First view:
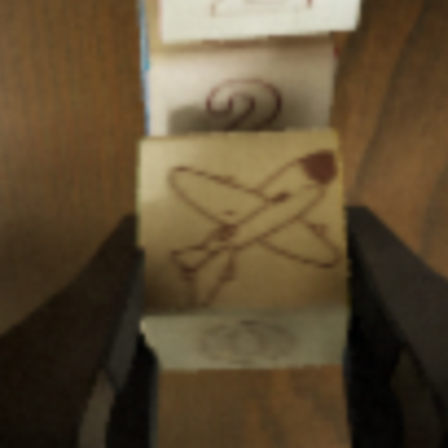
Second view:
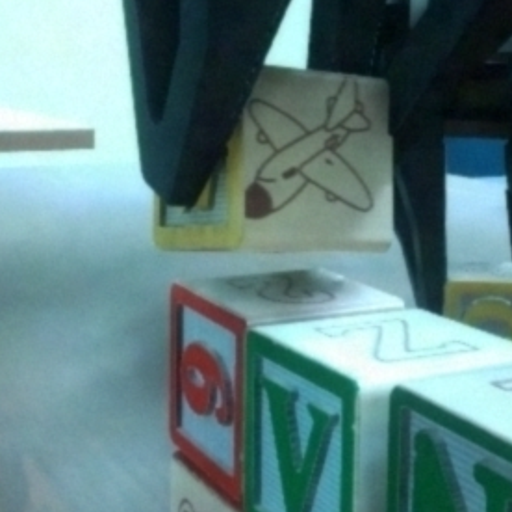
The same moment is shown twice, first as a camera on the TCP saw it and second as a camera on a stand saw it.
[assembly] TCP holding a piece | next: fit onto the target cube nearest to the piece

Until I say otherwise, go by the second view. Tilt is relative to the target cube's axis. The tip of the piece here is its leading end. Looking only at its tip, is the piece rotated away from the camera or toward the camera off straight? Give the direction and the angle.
Toward the camera, 11.5°

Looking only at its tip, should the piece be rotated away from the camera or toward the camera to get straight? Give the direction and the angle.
Away from the camera, 11.5°

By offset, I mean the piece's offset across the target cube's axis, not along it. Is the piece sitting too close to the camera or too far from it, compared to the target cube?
Too far

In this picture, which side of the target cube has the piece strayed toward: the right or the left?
It has strayed toward the left.

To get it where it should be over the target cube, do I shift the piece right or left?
right

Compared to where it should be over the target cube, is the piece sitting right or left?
left
